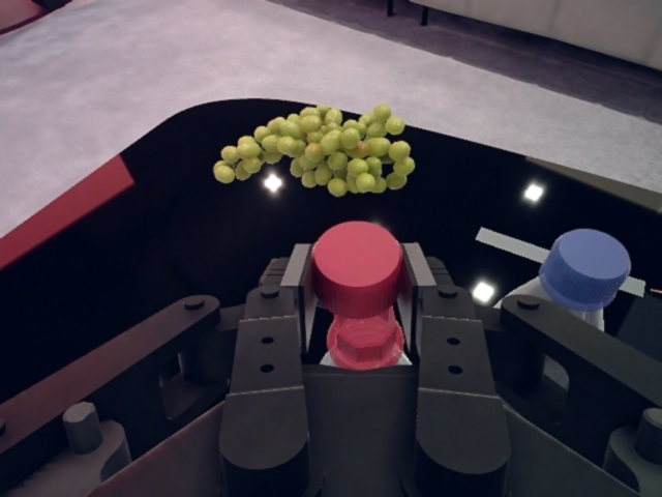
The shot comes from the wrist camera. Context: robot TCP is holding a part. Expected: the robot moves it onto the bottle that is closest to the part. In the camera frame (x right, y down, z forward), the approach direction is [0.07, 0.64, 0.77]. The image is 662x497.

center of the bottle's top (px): (364, 319)
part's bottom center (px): (356, 281)
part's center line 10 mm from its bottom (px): (356, 263)
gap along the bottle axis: 24.8 mm
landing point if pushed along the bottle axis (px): (358, 318)
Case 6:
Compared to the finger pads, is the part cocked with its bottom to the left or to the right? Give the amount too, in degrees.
0 degrees
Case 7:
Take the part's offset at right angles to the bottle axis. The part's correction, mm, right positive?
2.5 mm
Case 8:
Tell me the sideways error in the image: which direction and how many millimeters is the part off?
Left, 2.5 mm
